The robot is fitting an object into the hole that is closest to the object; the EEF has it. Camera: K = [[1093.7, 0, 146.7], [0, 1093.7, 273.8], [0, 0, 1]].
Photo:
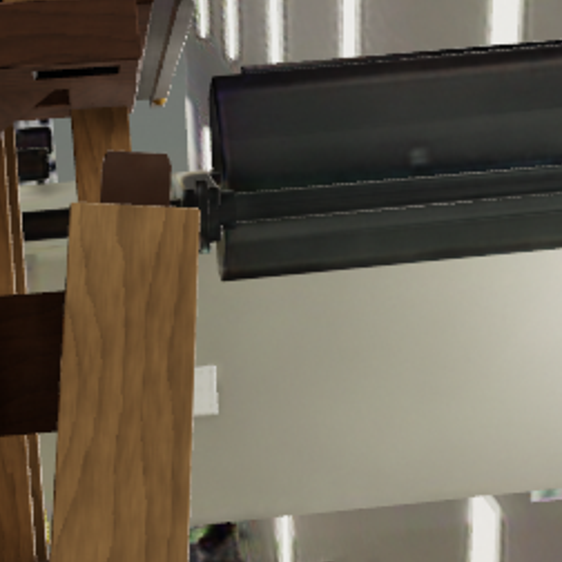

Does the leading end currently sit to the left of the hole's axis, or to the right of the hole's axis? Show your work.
Leading end at [137, 154], hole at [76, 72]
Gap along the axis ≈ 17.5 mm
Pushed straight in, it lands at [129, 55]
Its miss has a component of 53.7 px right
Scale that way ≈ 5.57 px/mm
Offset = 53.7 / 5.57 = 9.6 mm
Answer: right

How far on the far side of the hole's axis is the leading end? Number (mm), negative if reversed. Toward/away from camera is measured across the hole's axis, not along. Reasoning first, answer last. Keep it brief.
Leading end at [137, 154], hole at [76, 72]
Gap along the axis ≈ 17.5 mm
Pushed straight in, it lands at [129, 55]
Its miss has a component of 12.9 px to the near side
Scale that way ≈ 1.36 px/mm
Offset = 12.9 / 1.36 = 9.5 mm
Answer: -9.5

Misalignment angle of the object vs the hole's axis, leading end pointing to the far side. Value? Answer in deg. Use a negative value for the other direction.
8

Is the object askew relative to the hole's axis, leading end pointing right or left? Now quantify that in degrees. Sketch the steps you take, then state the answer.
Leading end at [137, 154]
50 mm back along its center line: [124, 443]
If it were straight, that would be at [161, 441]
The difference has a component of 37.3 px left
At about 5.92 px/mm, that's 37.3 / 5.92 = 6.3 mm
Its tail end leans asin(6.3 / 50) = 7° that way, so its leading end points right
Answer: 7° right
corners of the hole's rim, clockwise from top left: [36, 71], [116, 66], [115, 73], [37, 79]
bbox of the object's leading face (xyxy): [104, 148, 170, 159]
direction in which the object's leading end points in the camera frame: [0.04, -0.98, 0.19]
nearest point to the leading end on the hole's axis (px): [84, 166]
